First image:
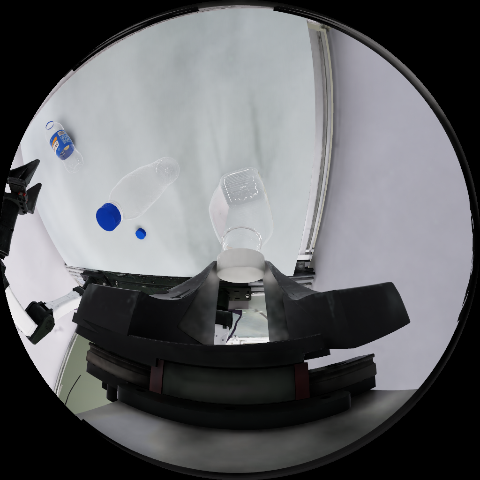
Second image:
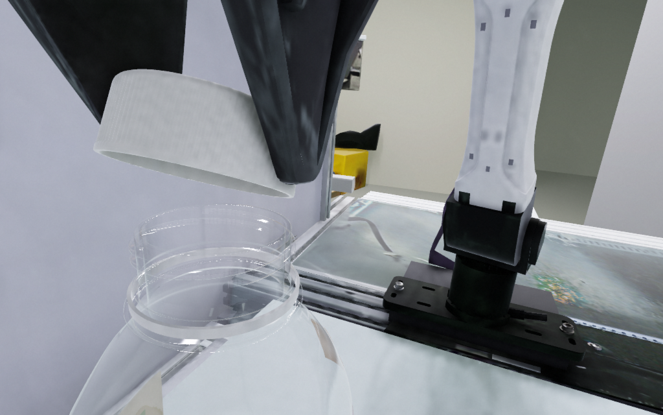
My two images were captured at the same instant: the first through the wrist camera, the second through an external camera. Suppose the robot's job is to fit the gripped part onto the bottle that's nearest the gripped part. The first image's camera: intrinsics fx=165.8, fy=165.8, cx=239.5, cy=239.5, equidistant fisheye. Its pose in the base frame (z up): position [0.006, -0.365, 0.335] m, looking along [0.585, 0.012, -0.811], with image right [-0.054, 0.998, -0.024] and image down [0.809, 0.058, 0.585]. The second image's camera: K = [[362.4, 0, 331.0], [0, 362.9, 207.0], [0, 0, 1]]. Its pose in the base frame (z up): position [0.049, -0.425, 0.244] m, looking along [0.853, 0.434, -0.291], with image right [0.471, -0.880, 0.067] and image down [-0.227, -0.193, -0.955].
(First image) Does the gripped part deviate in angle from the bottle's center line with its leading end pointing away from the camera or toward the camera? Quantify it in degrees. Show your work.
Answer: If it were straight, the gripped part would be seen about 43° from end-on
It's seen about 65° from end-on
Its back end leans 65 - 43 = 22° away from the camera, so its leading end points toward the camera
Final answer: Toward, 22°
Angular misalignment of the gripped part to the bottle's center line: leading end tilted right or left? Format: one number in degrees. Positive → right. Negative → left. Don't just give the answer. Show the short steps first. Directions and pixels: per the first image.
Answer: Leading end at (240, 259)
10 mm back along its center line: (240, 269)
If it were straight, that would be at (240, 267)
The difference has a component of 0.3 px right
At about 1.15 px/mm, that's 0.3 / 1.15 = 0.3 mm
Its back end leans asin(0.3 / 10) = 2° that way, so its leading end points left
Final answer: -2
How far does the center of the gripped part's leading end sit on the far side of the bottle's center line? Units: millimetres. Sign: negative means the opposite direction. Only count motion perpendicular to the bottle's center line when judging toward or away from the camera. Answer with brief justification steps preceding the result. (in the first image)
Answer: The first image: leading end at (240, 259), bottle at (241, 254)
The second image: leading end at (202, 177), bottle at (217, 224)
Let g be the gap along the axis, d the offset away from the first image's camera, and s the offset to the right in the first image
s ≈ -0.2 mm
In the first image it looks 4.8 mm out along the axis: 0.65 g + 0.76 d = 4.8
In the second image it looks 10.9 mm out along the axis: 0.94 g + 0.25 d + 0.23 s = 10.9
Solving: g = 12.9 mm, d = -4.7 mm
Final answer: -4.7
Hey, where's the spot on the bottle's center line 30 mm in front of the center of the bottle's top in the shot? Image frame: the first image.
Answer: (240, 277)
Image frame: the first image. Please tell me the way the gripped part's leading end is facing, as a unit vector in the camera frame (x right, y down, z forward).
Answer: [0.01, -0.85, 0.53]
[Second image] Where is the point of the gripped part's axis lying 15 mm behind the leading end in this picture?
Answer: (216, 114)
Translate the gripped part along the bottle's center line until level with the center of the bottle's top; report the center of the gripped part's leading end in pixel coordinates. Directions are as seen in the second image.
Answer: (204, 230)
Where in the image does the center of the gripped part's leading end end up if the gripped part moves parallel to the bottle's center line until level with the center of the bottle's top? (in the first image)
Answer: (241, 250)
